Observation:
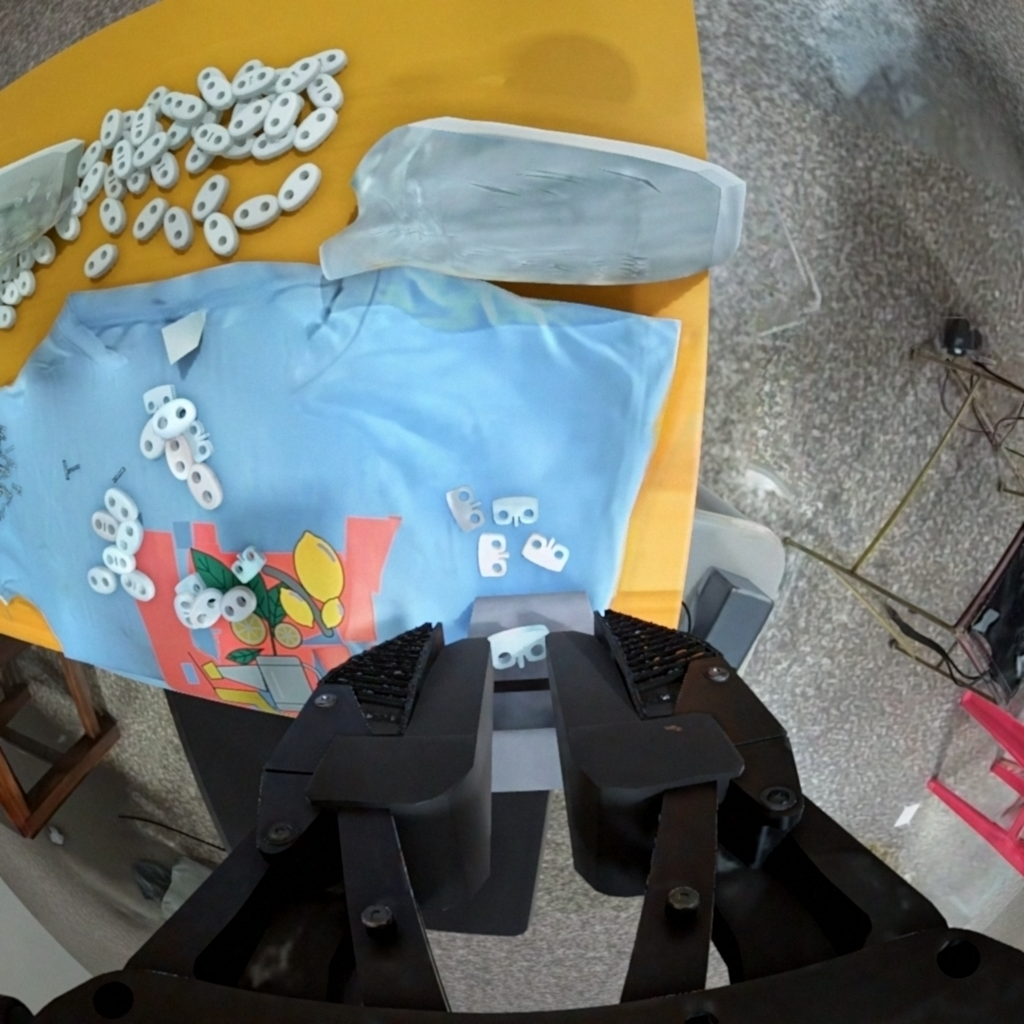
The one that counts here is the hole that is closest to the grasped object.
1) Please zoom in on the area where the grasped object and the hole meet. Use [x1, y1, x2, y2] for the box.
[460, 590, 610, 740]
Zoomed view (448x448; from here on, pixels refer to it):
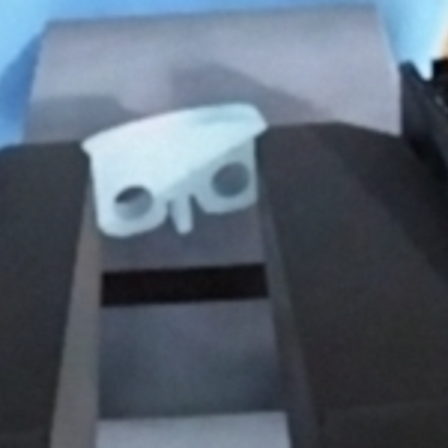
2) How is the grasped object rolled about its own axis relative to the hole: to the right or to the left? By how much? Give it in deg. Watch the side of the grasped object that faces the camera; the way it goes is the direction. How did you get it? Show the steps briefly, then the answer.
Across its leading end, its midline runs from [115, 237] to [244, 208]
Matched to the hole, that would run from [112, 225] to [248, 219]
So it's rolled about 17° to the right
Final answer: 17 degrees right
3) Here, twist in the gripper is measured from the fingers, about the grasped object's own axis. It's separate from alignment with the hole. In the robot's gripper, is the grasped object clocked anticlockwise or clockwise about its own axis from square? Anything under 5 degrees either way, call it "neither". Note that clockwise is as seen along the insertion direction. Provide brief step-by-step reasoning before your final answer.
Across its leading end, its midline runs from [115, 237] to [244, 208]
Square in the fingers, that would run from [112, 227] to [248, 218]
So it's rolled about 15° anticlockwise
Final answer: Anticlockwise
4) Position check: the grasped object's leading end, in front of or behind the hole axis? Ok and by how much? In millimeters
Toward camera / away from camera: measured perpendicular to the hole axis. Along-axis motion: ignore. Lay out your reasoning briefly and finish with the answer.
Leading end at [180, 222], hole at [166, 286]
Gap along the axis ≈ 8.0 mm
Pushed straight in, it lands at [185, 286]
Its miss has a component of 1.5 px toward the viewer
Scale that way ≈ 5.43 px/mm
Offset = 1.5 / 5.43 = 0.3 mm
Final answer: 0.3 mm in front
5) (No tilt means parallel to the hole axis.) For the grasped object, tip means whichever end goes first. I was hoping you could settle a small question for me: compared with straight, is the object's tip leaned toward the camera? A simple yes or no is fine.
No
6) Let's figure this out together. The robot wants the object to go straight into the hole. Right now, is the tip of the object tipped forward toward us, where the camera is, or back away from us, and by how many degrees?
Back away from us, 3 degrees.
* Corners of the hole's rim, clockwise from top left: [66, 272], [267, 262], [270, 298], [61, 309]
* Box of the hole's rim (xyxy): [61, 262, 270, 309]
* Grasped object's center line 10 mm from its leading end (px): [174, 142]
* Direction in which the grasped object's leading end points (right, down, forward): [0.07, 0.94, 0.33]
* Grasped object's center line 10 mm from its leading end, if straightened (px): [173, 139]
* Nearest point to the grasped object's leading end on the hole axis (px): [160, 223]
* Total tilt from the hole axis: 3 degrees
